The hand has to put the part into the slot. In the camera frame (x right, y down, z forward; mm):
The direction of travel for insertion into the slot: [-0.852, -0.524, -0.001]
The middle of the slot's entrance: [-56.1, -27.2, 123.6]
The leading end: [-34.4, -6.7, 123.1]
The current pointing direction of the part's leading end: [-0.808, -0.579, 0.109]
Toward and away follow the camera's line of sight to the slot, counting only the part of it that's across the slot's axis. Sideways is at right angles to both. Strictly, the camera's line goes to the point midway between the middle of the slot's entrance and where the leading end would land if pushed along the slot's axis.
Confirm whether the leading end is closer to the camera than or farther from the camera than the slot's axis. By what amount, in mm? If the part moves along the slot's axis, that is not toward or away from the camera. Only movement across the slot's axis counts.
closer, 0.1 mm
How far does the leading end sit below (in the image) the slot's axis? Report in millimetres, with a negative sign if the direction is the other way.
6.0
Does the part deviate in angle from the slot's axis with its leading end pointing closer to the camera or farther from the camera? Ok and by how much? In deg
farther, 6 degrees
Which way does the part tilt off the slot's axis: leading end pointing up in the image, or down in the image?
up
